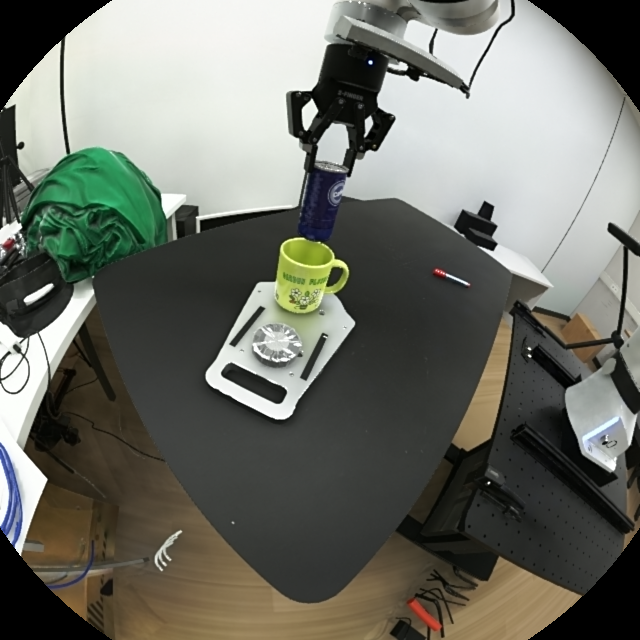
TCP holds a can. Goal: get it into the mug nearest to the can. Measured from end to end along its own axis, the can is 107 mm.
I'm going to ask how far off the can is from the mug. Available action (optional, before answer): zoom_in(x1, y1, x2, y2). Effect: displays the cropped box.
zoom_in(240, 150, 400, 310)
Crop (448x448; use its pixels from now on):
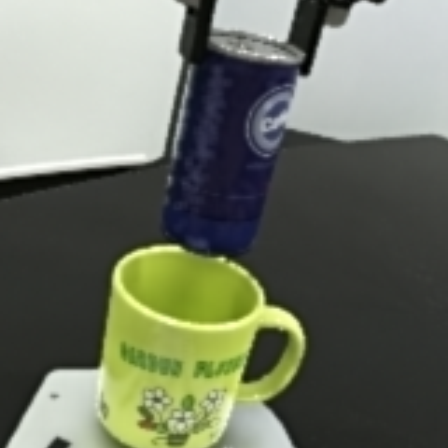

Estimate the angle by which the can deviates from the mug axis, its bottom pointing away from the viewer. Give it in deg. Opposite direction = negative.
0.5

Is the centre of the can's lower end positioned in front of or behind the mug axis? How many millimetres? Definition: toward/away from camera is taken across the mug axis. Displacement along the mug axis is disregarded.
Hard to tell from this view: somewhere between 14.0 mm in front and 1.0 mm in front. I'd look again from closer, or from another side.
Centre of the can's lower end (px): (207, 234)
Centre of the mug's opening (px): (190, 283)
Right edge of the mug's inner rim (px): (259, 299)
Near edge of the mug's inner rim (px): (181, 321)
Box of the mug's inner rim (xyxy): [120, 248, 258, 324]
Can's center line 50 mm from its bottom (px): (226, 148)
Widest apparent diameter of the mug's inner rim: 141 px
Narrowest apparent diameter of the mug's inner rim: 70 px
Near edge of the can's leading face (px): (202, 256)
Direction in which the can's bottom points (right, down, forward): [-0.20, 0.68, 0.70]
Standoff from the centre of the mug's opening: 33.4 mm
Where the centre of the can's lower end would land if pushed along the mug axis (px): (194, 287)
